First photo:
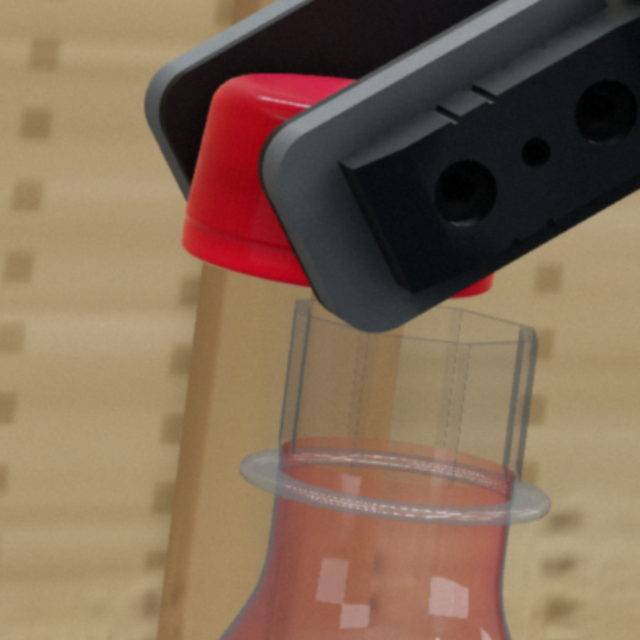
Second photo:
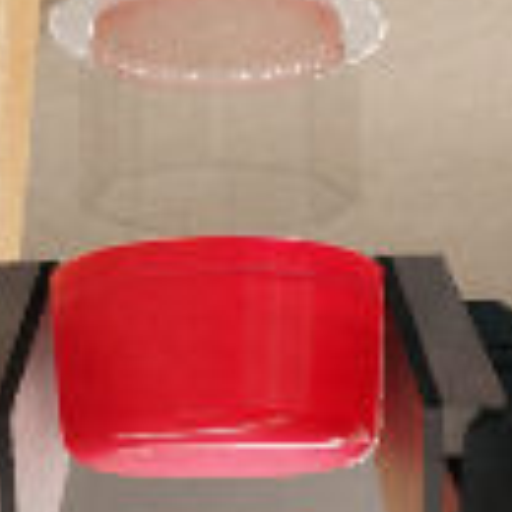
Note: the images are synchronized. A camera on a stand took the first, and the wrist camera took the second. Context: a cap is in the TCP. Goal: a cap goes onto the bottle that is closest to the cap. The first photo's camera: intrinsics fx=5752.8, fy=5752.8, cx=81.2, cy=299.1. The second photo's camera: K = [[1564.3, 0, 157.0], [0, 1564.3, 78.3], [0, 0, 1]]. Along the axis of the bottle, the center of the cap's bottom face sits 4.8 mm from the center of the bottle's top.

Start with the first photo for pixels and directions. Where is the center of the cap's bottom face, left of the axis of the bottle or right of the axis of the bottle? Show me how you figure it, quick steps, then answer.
Leading end at (336, 268), bottle at (415, 320)
Gap along the axis ≈ 4.8 mm
Pushed straight on, it lands at (330, 314)
Its miss has a component of 85.2 px left
Scale that way ≈ 9.87 px/mm
Offset = 85.2 / 9.87 = 8.6 mm
=> left
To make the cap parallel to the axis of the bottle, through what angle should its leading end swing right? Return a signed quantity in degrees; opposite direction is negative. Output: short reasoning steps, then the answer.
Leading end at (336, 268)
10 mm back along its center line: (349, 171)
If it were straight, that would be at (348, 170)
The difference has a component of 1.4 px right
At about 9.92 px/mm, that's 1.4 / 9.92 = 0.1 mm
Its tail end leans asin(0.1 / 10) = 1° that way, so its leading end points left
=> 1
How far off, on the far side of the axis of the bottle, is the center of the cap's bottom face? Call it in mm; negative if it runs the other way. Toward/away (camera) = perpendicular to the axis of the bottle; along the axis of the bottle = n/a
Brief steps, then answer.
The first photo: leading end at (336, 268), bottle at (415, 320)
The second photo: leading end at (216, 275), bottle at (219, 202)
Let g be the gap along the axis, d the offset away from the first photo's camera, and s the offset to the right in the first photo
s ≈ -8.6 mm
In the first photo it looks 4.3 mm out along the axis: 0.99 g + 0.15 d = 4.3
In the second photo it looks -0.3 mm across the axis (right is positive): -0.94 d + 0.34 s = -0.3
Solving: g = 4.8 mm, d = -2.8 mm
=> -2.8
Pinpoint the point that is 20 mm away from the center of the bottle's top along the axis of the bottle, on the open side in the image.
(440, 126)
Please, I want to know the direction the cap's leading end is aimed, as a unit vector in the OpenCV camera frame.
[-0.13, 0.98, 0.16]
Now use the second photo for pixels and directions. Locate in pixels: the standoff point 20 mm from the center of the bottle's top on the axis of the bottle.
(220, 423)
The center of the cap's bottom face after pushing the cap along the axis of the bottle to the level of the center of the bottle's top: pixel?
(216, 227)
